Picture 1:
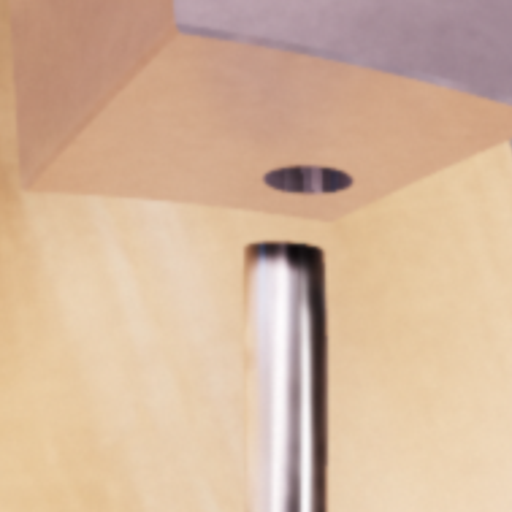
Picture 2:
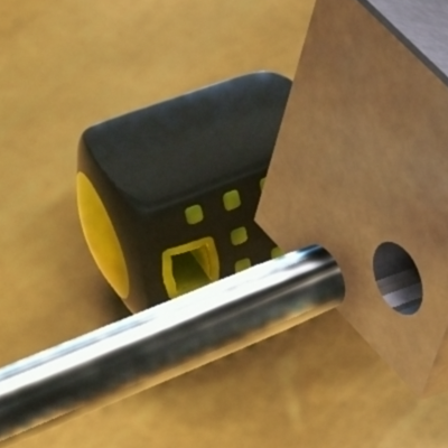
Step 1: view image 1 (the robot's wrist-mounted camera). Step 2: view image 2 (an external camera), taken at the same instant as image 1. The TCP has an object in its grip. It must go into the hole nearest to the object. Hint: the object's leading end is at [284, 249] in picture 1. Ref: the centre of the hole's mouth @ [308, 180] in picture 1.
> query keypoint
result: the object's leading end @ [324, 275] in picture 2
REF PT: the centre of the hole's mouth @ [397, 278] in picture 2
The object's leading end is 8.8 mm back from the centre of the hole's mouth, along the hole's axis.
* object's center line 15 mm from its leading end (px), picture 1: [284, 388]
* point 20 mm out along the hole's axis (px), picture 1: [320, 356]
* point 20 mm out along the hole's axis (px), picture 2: [267, 325]
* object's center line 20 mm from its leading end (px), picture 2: [186, 329]
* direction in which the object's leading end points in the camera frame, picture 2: [0.80, -0.33, 0.50]
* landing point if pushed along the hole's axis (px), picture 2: [380, 256]
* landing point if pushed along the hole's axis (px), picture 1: [278, 173]

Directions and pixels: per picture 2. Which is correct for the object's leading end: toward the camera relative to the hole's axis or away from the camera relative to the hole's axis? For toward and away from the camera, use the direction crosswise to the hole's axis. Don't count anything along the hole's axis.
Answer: away

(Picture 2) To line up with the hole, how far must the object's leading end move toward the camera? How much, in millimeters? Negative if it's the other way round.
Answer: +1.8

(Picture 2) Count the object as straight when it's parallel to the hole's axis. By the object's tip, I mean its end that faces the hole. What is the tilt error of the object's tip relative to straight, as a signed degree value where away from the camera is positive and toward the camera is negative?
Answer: -4°

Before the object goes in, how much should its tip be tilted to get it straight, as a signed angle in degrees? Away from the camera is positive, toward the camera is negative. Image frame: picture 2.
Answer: +4°

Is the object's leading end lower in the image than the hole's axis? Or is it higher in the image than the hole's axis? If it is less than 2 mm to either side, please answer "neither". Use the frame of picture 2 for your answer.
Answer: higher
